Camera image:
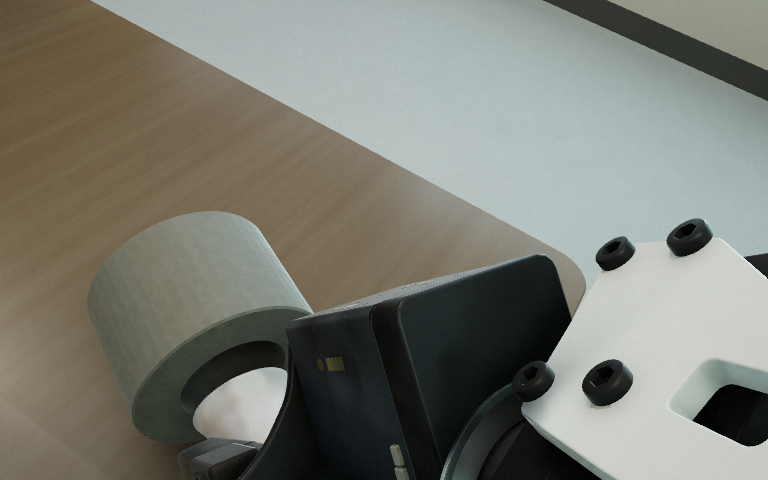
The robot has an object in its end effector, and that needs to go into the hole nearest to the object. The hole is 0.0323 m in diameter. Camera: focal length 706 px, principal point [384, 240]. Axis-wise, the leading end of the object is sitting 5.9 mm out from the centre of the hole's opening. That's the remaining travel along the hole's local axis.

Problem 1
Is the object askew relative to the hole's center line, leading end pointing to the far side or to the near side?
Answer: near side

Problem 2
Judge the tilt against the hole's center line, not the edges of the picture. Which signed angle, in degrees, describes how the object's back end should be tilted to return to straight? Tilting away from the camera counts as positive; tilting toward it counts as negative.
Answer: -3°

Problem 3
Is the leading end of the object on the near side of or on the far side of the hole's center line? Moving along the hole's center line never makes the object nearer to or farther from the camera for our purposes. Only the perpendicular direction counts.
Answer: far side

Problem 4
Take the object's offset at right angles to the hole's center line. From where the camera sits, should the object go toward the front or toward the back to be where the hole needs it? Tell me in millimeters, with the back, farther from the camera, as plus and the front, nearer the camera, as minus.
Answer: -1.6 mm

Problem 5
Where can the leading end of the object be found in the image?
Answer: [241, 399]

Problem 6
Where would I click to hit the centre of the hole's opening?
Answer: [234, 379]

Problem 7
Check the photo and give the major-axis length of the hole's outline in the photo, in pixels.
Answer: 116 px

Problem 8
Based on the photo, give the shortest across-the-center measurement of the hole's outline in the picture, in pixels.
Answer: 56 px

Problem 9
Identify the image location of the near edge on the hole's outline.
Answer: [220, 352]

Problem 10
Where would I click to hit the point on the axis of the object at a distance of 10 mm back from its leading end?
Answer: [256, 428]

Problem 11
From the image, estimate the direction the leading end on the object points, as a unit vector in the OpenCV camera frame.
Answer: [-0.51, -0.70, 0.49]

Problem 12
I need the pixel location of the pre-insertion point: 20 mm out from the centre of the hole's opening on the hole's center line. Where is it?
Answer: [264, 435]

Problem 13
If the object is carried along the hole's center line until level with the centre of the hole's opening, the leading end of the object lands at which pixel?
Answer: [233, 383]

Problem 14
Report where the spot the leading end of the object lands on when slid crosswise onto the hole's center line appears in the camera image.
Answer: [243, 395]
